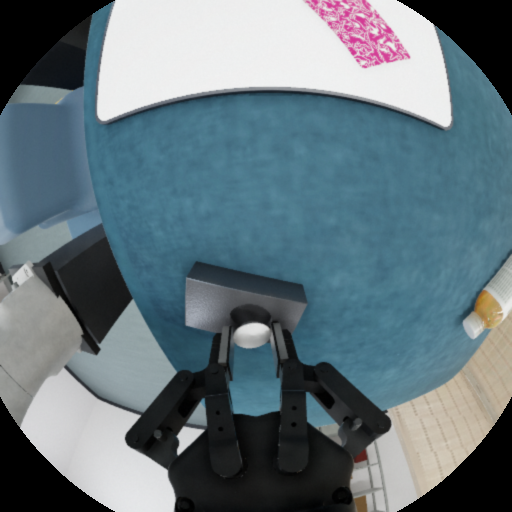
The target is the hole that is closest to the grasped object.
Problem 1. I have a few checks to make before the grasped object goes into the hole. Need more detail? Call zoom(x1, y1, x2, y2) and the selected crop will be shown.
zoom(200, 270, 300, 370)
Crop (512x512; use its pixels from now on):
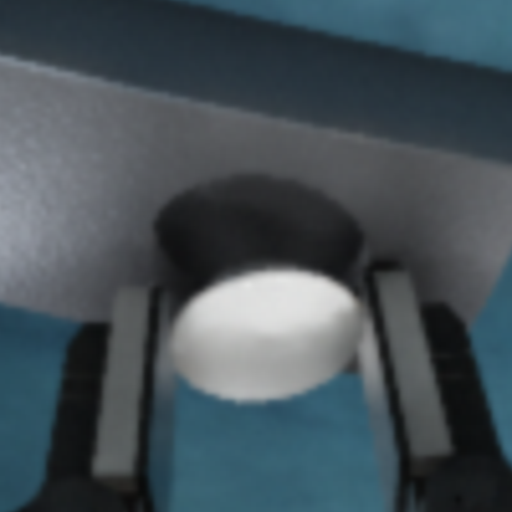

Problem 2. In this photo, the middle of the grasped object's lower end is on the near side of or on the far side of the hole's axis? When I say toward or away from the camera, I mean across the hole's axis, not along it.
Far side

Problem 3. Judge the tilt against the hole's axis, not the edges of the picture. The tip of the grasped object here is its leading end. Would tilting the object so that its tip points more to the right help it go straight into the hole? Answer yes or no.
yes

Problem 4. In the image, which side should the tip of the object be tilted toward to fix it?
Right
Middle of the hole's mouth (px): [257, 257]
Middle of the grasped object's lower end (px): [260, 304]
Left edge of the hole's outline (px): [148, 247]
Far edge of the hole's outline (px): [251, 328]
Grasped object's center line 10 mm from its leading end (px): [270, 354]
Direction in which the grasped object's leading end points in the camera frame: [-0.15, -0.45, 0.88]
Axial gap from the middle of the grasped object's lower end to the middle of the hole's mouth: 5 mm
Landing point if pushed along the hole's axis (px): [262, 281]
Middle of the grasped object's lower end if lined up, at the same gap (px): [255, 280]
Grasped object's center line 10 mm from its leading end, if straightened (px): [257, 354]
